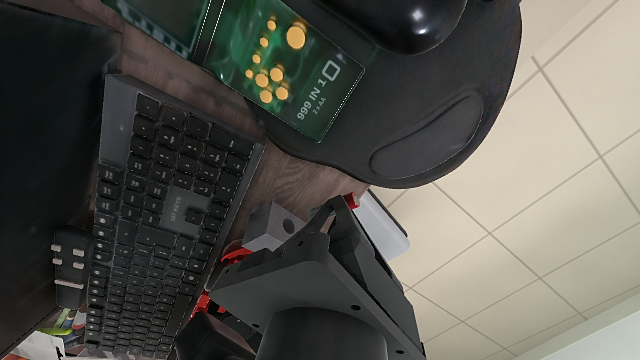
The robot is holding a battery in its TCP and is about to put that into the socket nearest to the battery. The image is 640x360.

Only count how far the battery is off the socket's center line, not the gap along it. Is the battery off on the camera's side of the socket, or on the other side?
the other side
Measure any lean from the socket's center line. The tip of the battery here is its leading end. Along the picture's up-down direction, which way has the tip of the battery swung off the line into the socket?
Upward
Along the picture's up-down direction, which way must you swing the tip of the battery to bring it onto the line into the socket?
Downward
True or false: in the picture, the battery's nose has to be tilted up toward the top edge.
False
